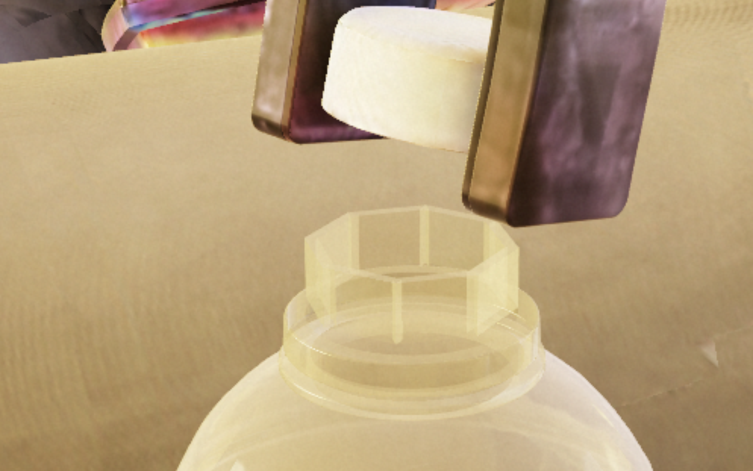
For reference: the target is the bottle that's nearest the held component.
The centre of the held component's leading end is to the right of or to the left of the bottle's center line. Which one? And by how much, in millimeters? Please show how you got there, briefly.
Bottom at (448, 126), bottle at (411, 242)
Gap along the axis ≈ 9.6 mm
Pushed straight on, it lands at (448, 206)
Its miss has a component of 37.7 px to the right
Scale that way ≈ 8.85 px/mm
Offset = 37.7 / 8.85 = 4.3 mm
Answer: right, 4.3 mm

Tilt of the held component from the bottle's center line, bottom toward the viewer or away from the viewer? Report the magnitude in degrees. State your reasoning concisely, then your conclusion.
If it were straight, the held component would be seen about 71° from end-on
It's seen about 79° from end-on
Its back end leans 79 - 71 = 8° away from the viewer, so its bottom points toward the viewer
Answer: toward, 8 deg

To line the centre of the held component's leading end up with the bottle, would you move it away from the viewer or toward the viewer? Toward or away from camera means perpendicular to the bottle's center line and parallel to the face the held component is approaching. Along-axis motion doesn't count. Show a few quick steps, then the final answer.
Bottom at (448, 126), bottle at (411, 242)
Gap along the axis ≈ 9.6 mm
Pushed straight on, it lands at (448, 206)
Its miss has a component of 36.2 px away from the viewer
Scale that way ≈ 3.18 px/mm
Offset = 36.2 / 3.18 = 11.4 mm
Answer: toward

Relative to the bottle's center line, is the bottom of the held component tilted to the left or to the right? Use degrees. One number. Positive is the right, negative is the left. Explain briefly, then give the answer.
Bottom at (448, 126)
10 mm back along its center line: (463, 39)
If it were straight, that would be at (448, 40)
The difference has a component of 15.3 px to the right
At about 8.94 px/mm, that's 15.3 / 8.94 = 1.7 mm
Its back end leans asin(1.7 / 10) = 10° that way, so its bottom points to the left
Answer: -10

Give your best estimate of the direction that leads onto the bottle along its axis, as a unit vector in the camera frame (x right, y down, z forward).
[0.00, 0.89, 0.45]

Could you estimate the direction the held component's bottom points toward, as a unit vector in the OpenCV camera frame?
[-0.17, 0.93, 0.31]
